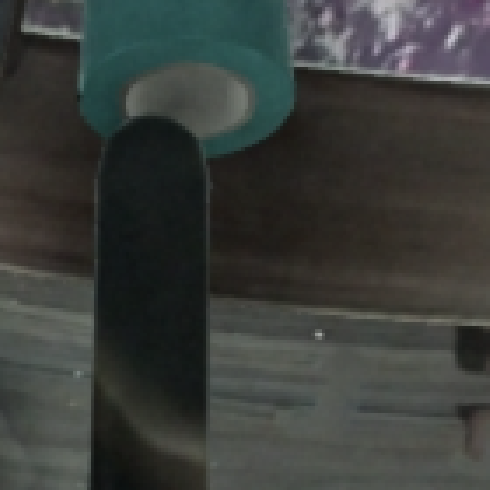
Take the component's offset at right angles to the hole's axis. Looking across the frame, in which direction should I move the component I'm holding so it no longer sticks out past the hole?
To the right.
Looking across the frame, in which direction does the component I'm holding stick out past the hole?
To the left.
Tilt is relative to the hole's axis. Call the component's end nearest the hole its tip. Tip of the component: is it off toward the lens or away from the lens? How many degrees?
Toward the lens, 15.1°
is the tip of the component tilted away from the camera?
no
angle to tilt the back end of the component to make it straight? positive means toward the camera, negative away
+15.1°
